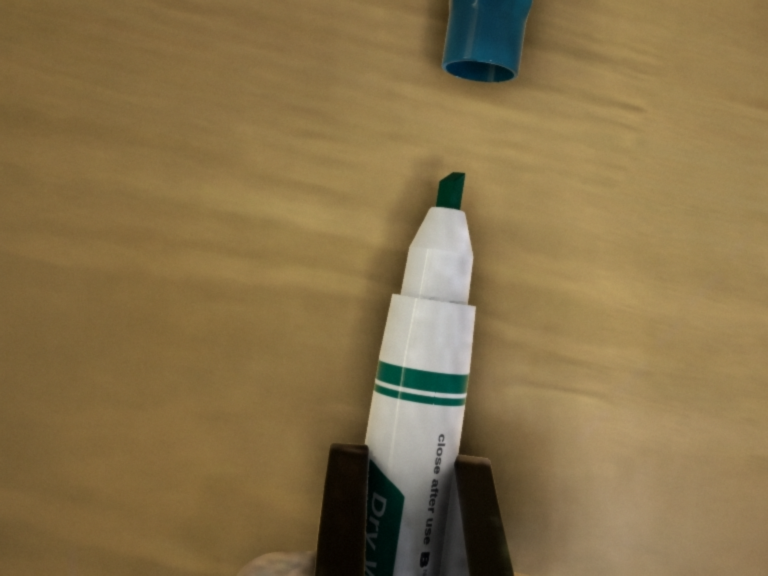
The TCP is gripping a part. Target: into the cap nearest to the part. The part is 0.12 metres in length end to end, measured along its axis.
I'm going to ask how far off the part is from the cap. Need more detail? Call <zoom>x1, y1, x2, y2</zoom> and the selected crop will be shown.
<zoom>290, 0, 640, 350</zoom>
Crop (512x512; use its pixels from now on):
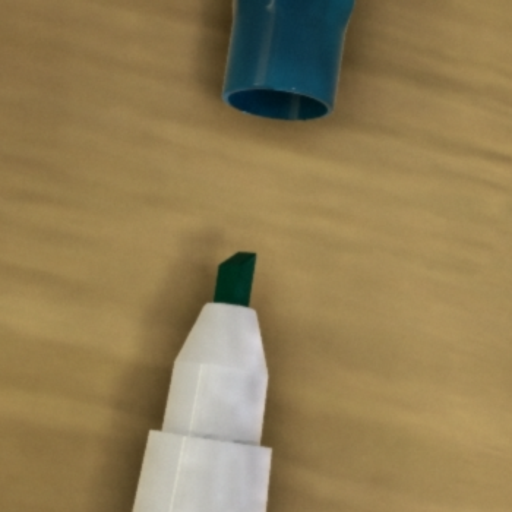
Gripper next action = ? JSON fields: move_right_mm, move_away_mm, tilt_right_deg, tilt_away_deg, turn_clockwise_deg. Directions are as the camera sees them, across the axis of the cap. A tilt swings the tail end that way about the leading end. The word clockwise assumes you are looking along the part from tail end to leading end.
{"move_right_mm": 1.7, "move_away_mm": 2.2, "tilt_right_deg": 0, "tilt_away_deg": 1, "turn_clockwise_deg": 0}
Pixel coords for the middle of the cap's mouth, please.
[277, 105]
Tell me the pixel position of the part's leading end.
[242, 249]
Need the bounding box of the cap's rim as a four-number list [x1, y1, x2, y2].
[227, 89, 327, 119]
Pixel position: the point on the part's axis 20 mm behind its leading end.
[219, 404]
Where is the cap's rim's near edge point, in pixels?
[279, 90]
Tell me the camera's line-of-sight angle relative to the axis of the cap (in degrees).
74
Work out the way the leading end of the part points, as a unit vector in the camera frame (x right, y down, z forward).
[0.15, -0.99, 0.00]
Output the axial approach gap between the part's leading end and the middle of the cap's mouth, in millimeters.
19.5
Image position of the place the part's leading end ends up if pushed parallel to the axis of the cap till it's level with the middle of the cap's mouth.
[264, 98]
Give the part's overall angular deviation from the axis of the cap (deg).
1
